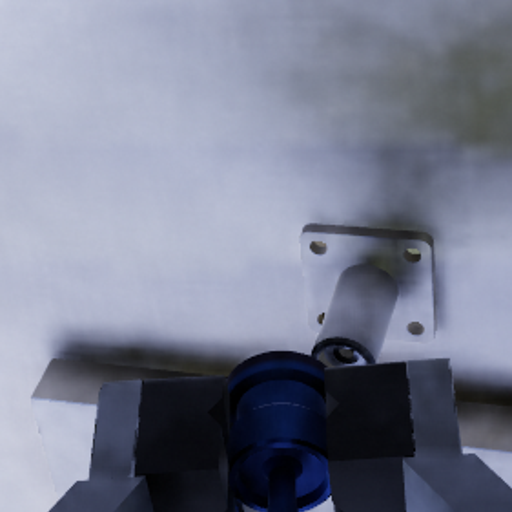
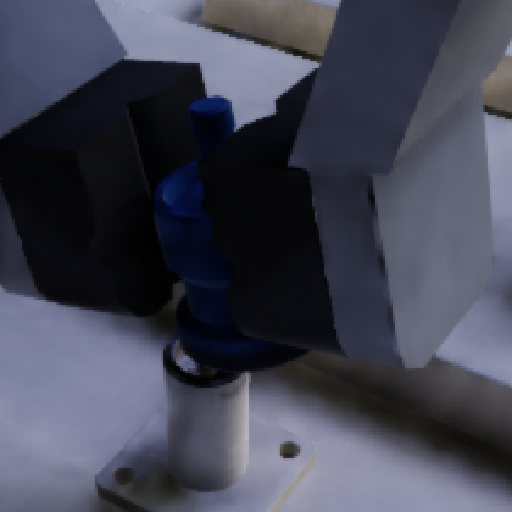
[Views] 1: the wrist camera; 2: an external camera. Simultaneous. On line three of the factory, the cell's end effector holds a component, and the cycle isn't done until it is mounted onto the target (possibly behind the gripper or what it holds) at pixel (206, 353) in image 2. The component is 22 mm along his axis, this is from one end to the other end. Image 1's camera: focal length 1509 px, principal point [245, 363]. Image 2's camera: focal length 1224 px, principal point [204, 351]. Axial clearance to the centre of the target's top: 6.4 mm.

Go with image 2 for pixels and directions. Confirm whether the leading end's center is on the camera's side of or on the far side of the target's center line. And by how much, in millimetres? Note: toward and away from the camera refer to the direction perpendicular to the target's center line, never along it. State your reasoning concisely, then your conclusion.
Image 2: leading end at [258, 329], target at [206, 353]
Image 1: leading end at [281, 390], target at [342, 365]
Let g be the gap along the axis, d the offset away from image 2's camera, and s the offset to the right in image 2
s ≈ 4.8 mm
In image 2 it looks 2.1 mm out along the axis: 0.75 g + 0.66 d - 0.02 s = 2.1
In image 1 it looks -6.1 mm across the axis (right is positive): 0.76 d - 0.65 s = -6.1
Solving: g = 6.4 mm, d = -3.9 mm
=> 3.9 mm to the camera's side

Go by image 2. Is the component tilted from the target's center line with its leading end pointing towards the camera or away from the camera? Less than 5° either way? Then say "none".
towards

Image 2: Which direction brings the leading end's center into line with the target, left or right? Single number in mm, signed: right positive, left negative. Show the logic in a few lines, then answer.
Leading end at [258, 329], target at [206, 353]
Gap along the axis ≈ 6.4 mm
Pushed straight on, it lands at [256, 381]
Its miss has a component of 50.6 px right
Scale that way ≈ 10.56 px/mm
Offset = 50.6 / 10.56 = 4.8 mm
=> -4.8

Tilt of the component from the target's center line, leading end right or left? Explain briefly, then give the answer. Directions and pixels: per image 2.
Leading end at [258, 329]
20 mm back along its center line: [213, 124]
If it were straight, that would be at [263, 137]
The difference has a component of 50.5 px left
At about 12.46 px/mm, that's 50.5 / 12.46 = 4.1 mm
Its tail end leans asin(4.1 / 20) = 12° that way, so its leading end points right
=> right
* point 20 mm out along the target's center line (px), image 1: [304, 480]
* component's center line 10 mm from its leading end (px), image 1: [281, 449]
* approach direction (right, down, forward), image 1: [0.26, -0.66, 0.70]
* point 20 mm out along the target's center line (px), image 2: [204, 177]
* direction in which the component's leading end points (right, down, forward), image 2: [0.21, 0.83, 0.52]
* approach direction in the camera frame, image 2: [0.01, 0.75, 0.66]
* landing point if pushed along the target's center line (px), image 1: [294, 356]

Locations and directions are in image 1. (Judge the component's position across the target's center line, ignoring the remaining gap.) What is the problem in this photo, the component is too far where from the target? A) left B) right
A

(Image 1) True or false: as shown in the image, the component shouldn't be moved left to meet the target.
True
